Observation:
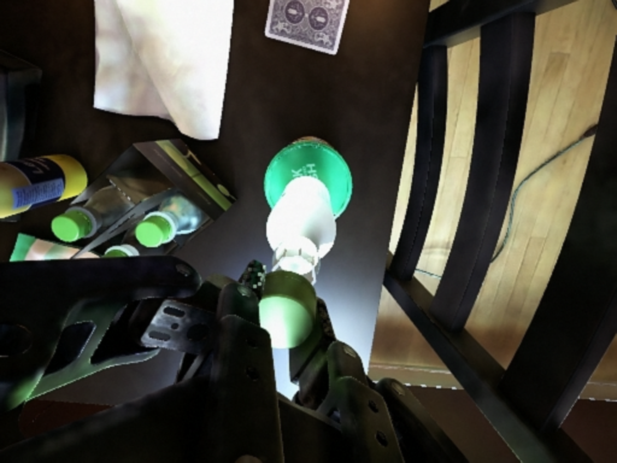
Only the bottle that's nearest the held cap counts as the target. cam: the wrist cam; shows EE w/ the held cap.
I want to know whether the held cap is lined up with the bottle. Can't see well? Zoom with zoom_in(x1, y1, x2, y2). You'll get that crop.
zoom_in(230, 220, 360, 350)
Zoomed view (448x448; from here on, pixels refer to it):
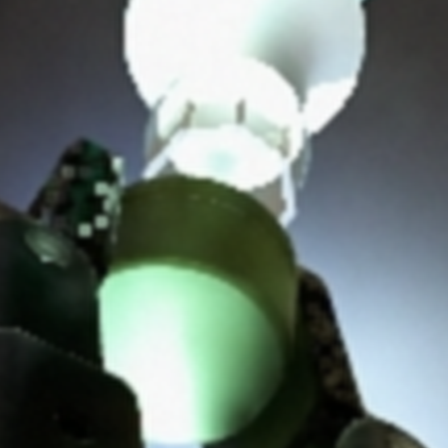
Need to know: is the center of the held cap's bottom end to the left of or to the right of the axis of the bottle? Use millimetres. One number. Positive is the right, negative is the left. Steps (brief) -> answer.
Leading end at [186, 269], bottle at [219, 194]
Gap along the axis ≈ 20.5 mm
Pushed straight on, it lands at [201, 191]
Its miss has a component of 17.8 px to the left
Scale that way ≈ 7.05 px/mm
Offset = 17.8 / 7.05 = 2.5 mm
=> -2.5
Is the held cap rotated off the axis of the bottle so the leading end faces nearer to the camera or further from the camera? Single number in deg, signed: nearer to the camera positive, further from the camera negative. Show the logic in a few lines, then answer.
If it were straight, the held cap would be seen about 32° from end-on
It's seen about 37° from end-on
Its tail end leans 37 - 32 = 5° further from the camera, so its leading end points nearer to the camera
=> 5
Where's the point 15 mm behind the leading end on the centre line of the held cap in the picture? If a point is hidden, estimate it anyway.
[170, 351]
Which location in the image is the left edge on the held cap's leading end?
[76, 249]
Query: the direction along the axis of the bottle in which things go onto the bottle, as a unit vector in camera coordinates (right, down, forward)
[0.03, -0.33, 0.94]
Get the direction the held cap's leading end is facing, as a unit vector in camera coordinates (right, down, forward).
[0.05, -0.42, 0.91]
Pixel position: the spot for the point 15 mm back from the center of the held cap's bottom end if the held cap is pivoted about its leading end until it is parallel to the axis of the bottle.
[172, 342]
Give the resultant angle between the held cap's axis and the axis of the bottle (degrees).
5°
